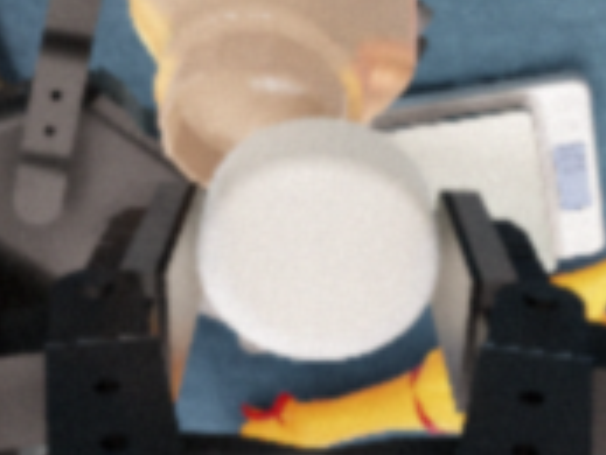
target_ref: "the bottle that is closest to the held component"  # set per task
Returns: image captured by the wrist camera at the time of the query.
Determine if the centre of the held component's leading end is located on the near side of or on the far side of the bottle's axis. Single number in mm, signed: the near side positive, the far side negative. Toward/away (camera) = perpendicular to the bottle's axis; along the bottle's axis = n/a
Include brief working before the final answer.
Leading end at [319, 220], bottle at [250, 138]
Gap along the axis ≈ 15.4 mm
Pushed straight on, it lands at [326, 160]
Its miss has a component of 9.9 px to the far side
Scale that way ≈ 3.87 px/mm
Offset = 9.9 / 3.87 = 2.6 mm
Answer: -2.6

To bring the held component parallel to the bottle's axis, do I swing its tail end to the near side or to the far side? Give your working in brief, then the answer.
If it were straight, the held component would be seen about 48° from end-on
It's seen about 32° from end-on
Its tail end leans 48 - 32 = 16° to the near side, so its leading end points to the far side
Answer: far side
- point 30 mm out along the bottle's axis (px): [226, 261]
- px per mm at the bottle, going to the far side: 3.9
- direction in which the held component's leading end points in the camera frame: [-0.04, -0.48, 0.88]
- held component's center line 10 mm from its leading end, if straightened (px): [314, 263]
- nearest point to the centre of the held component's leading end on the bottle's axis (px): [238, 197]
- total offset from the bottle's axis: 14.9 mm
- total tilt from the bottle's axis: 16 degrees
